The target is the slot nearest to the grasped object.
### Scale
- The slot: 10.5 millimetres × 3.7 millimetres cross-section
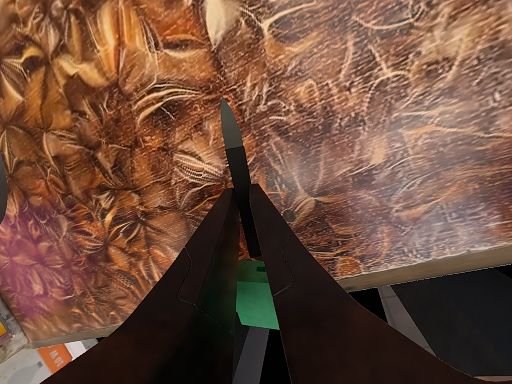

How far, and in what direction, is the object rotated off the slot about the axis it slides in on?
21 degrees counterclockwise
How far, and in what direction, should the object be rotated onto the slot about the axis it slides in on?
21 degrees clockwise
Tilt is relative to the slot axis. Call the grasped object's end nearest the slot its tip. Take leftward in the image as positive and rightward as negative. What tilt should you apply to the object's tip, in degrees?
-2°
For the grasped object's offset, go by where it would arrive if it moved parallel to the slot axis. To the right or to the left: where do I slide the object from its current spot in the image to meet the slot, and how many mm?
To the right, 3 mm
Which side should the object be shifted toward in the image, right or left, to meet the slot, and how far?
Right, 3 mm
